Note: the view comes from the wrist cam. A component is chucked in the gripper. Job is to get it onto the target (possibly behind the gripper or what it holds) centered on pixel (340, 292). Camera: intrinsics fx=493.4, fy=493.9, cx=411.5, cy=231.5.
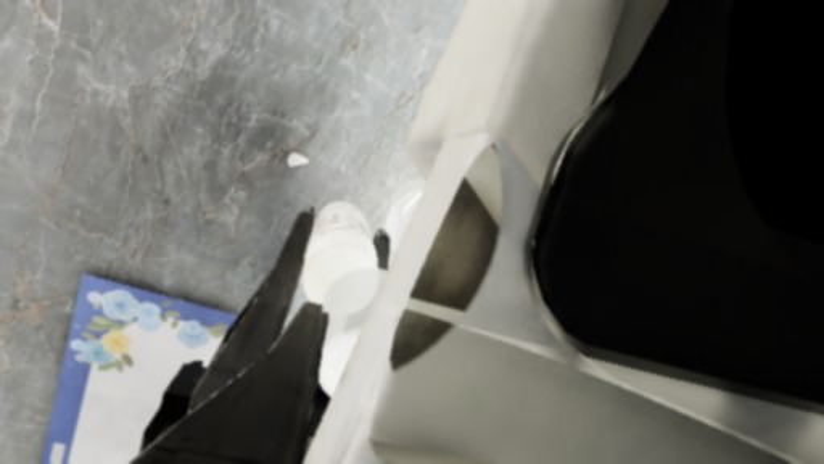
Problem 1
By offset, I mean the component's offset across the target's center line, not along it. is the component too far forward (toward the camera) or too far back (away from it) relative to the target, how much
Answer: too far back, 1 mm

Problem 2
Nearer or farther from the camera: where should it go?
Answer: nearer

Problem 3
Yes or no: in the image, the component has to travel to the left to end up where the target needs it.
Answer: Yes

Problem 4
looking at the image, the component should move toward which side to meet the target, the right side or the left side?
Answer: the left side

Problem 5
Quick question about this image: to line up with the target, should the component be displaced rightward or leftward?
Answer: It should be displaced leftward.

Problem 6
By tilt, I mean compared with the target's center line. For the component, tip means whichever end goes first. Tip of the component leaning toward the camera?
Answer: Yes

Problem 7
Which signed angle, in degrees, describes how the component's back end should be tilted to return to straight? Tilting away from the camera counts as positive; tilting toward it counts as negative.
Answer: -4°
